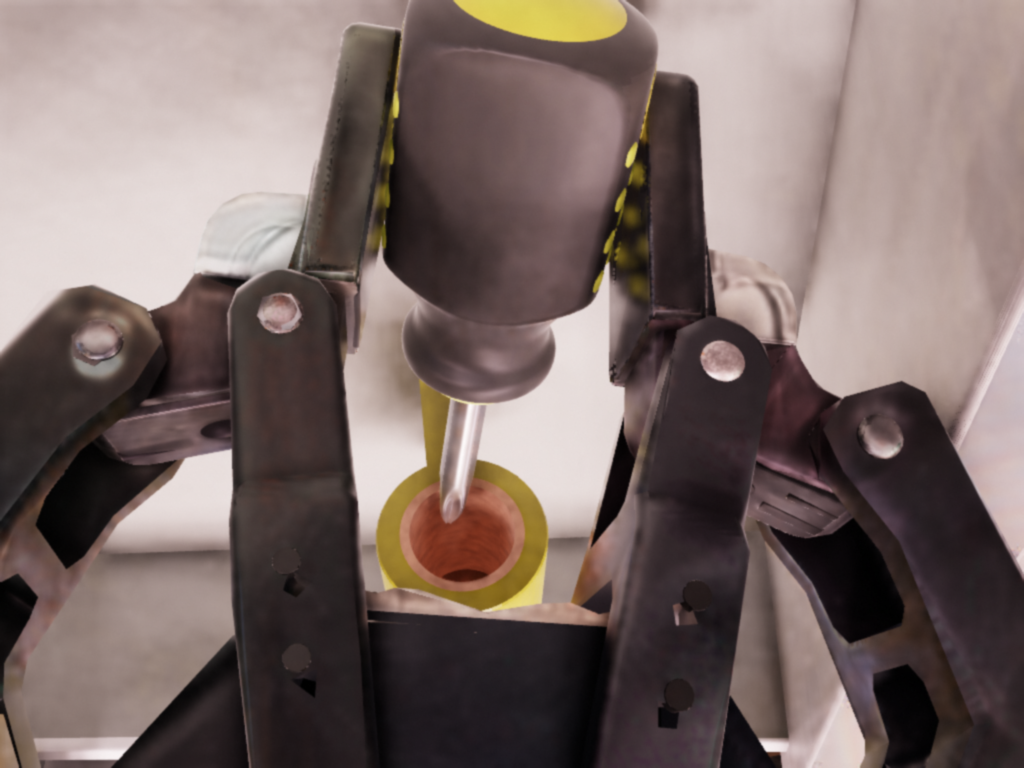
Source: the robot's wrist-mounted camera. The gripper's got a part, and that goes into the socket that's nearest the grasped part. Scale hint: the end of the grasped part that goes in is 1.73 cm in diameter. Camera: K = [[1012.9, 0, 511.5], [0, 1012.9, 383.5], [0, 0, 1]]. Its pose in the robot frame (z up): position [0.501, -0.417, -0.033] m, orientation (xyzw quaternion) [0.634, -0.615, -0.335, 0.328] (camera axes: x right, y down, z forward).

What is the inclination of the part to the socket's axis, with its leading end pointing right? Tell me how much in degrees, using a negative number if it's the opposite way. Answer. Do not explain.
-9
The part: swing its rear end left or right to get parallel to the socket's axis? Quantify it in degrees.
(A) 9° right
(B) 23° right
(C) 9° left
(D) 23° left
C
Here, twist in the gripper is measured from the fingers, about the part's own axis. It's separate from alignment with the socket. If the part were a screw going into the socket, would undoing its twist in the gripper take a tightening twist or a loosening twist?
It would take a tightening twist of 3 degrees.
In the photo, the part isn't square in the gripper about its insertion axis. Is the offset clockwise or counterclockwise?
Counterclockwise
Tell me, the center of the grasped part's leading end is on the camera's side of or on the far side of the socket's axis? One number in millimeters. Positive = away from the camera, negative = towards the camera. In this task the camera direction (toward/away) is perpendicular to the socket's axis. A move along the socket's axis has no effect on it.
2.3
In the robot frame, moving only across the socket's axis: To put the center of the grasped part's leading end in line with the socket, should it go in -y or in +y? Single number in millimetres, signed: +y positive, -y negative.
-2.7
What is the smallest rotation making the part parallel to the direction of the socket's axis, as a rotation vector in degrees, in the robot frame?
[0, -13, 8]
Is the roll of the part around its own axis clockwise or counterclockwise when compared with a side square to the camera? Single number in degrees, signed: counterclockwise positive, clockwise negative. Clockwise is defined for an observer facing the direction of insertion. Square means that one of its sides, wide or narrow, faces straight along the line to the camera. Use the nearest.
8
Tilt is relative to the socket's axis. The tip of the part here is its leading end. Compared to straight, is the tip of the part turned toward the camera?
Yes
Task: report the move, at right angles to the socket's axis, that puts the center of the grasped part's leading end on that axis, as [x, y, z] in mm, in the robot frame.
[0.0, -2.7, 2.0]
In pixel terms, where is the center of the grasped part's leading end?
(448, 520)
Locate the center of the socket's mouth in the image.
(462, 532)
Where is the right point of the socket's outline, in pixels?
(515, 528)
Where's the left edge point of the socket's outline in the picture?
(408, 536)
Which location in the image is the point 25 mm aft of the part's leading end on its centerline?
(464, 427)
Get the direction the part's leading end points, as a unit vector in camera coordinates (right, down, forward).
[-0.15, 0.72, 0.67]
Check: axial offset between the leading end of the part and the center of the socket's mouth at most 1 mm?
Yes
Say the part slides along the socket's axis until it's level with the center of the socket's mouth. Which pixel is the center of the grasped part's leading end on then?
(448, 522)
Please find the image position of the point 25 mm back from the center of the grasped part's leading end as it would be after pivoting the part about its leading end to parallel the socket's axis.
(443, 453)
